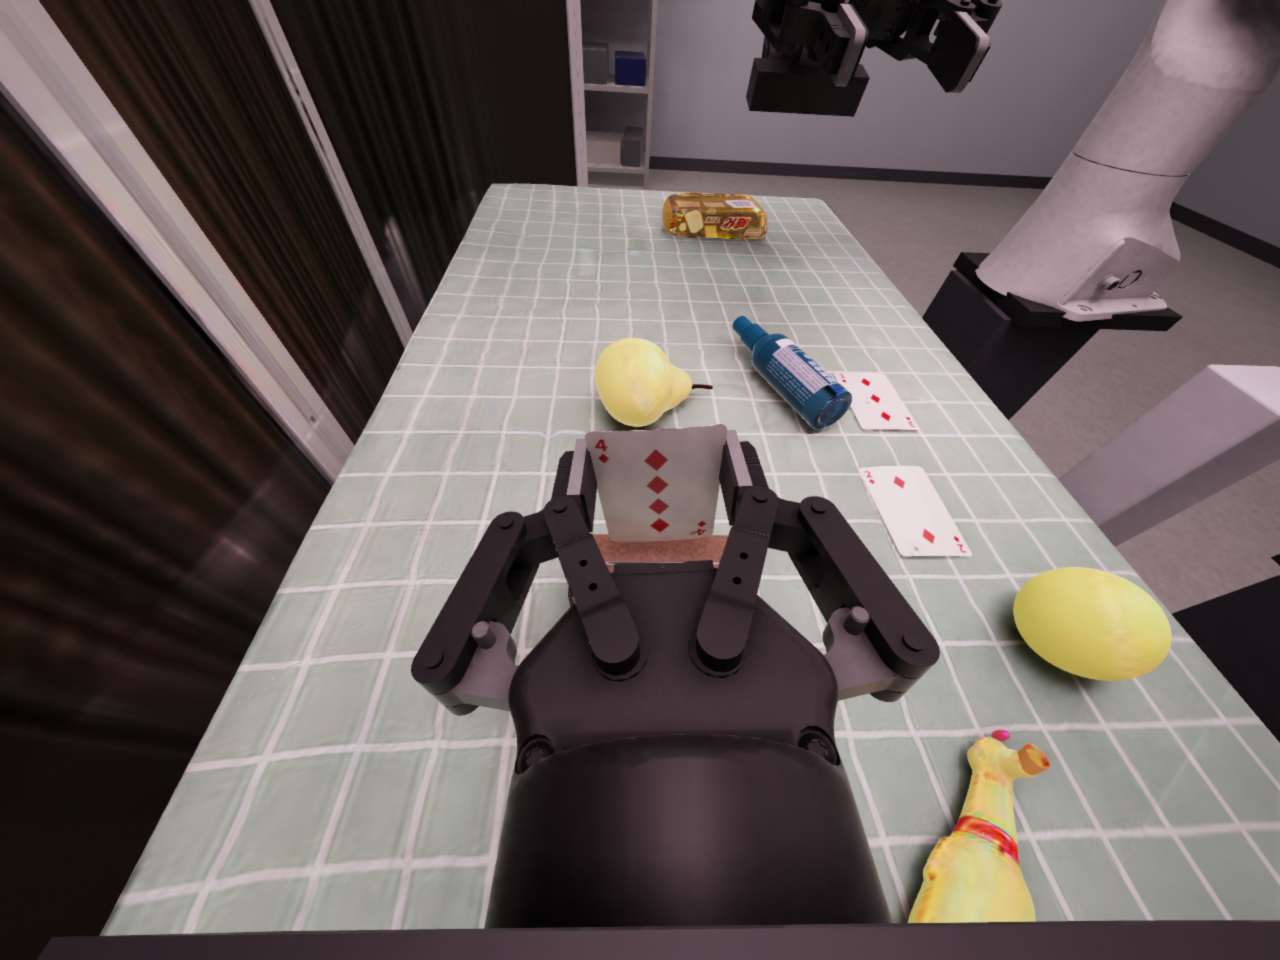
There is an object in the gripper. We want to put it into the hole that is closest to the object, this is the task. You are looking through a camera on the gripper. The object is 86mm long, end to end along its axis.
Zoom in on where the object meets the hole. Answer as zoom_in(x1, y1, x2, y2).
zoom_in(510, 380, 740, 610)
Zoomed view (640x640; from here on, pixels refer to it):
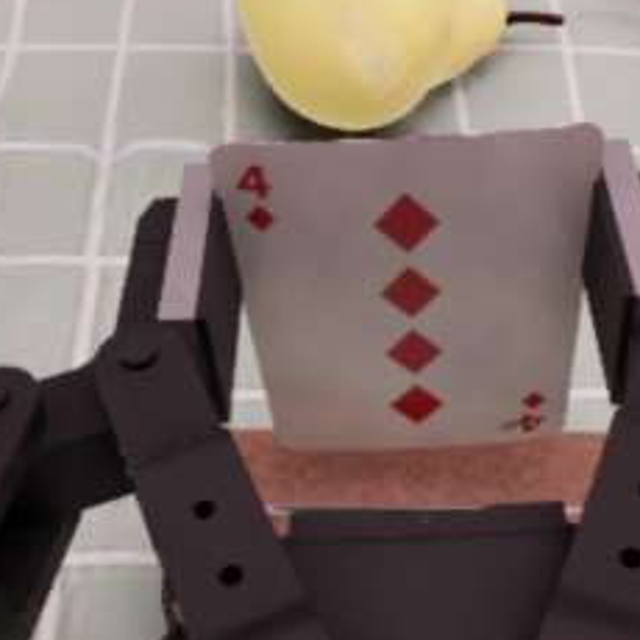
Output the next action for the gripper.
Swing the object's back end 6° to the right and 2° away from the viewer, pivoting on its bottom. Move the object 1 mm to the right and 7 mm toward the viewer. Then guide it straight in.
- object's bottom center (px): [420, 444]
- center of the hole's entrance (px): [414, 514]
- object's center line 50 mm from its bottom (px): [412, 292]
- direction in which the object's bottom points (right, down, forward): [0.07, 0.61, 0.79]
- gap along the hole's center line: 16 mm
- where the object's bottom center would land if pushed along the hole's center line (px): [414, 483]
